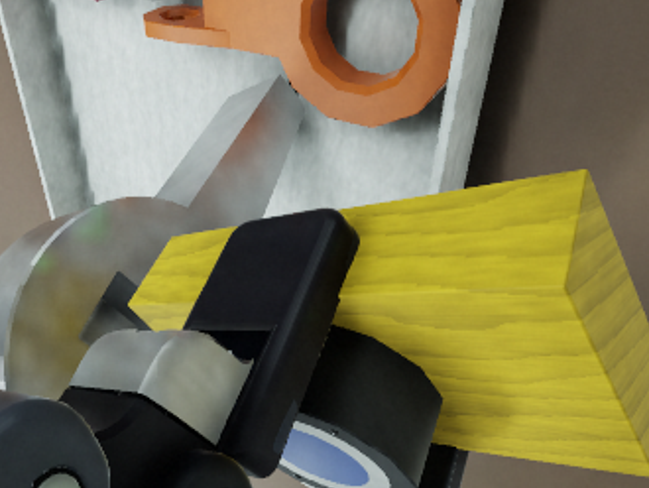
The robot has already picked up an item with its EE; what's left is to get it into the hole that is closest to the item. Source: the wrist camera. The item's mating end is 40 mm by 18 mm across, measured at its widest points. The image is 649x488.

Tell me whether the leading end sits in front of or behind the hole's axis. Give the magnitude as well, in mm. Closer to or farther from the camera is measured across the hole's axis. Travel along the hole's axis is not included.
in front, 3.9 mm
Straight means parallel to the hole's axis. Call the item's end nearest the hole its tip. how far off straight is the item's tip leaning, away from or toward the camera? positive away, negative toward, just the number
-2°
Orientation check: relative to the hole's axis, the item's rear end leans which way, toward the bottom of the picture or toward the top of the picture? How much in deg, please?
down, 2°
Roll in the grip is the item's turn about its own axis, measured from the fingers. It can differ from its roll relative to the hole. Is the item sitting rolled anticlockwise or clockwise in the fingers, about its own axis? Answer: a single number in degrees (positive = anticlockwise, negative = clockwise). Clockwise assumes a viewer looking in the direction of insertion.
-1
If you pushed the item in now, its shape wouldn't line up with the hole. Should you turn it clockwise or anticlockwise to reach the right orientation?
Turn it anticlockwise.
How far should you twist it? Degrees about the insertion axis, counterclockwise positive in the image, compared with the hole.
+3
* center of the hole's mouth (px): (158, 350)
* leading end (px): (209, 330)
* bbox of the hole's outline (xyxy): [77, 269, 226, 426]
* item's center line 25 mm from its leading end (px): (301, 331)
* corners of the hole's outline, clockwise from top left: (118, 269), (226, 361), (197, 426), (77, 337)
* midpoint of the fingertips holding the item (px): (367, 309)
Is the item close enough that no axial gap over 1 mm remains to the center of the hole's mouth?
no
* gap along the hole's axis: 23.4 mm
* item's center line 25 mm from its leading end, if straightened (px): (298, 327)
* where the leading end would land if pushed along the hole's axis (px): (145, 332)
